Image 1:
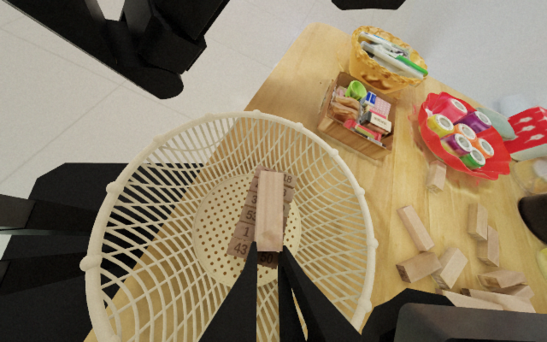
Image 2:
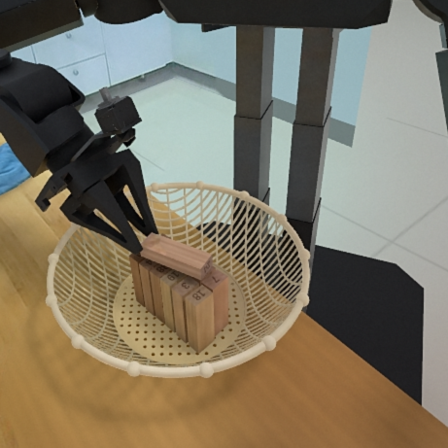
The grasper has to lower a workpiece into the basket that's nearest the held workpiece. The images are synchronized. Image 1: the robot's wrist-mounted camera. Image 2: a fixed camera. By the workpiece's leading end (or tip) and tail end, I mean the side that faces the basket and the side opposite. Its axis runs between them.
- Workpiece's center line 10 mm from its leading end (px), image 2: [175, 252]
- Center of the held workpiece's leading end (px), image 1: [267, 210]
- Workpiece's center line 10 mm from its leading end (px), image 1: [270, 208]
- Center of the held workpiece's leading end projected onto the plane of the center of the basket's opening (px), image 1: [267, 210]

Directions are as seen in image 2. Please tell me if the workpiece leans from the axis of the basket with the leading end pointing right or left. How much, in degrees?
Right, 1°
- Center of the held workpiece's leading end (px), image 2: [175, 260]
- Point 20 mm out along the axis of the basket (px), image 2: [172, 239]
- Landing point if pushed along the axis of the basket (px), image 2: [176, 262]
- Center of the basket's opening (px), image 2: [174, 254]
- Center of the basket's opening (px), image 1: [258, 218]

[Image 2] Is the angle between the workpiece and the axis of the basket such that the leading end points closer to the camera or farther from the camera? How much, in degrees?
Closer, 1°

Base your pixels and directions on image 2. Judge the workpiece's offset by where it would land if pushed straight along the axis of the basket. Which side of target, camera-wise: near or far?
Near.

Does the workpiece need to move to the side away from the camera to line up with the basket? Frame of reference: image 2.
Yes
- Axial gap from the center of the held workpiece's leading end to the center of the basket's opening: 3.0 mm
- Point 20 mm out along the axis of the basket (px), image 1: [261, 215]
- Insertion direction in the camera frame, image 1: [-0.22, 0.37, 0.90]
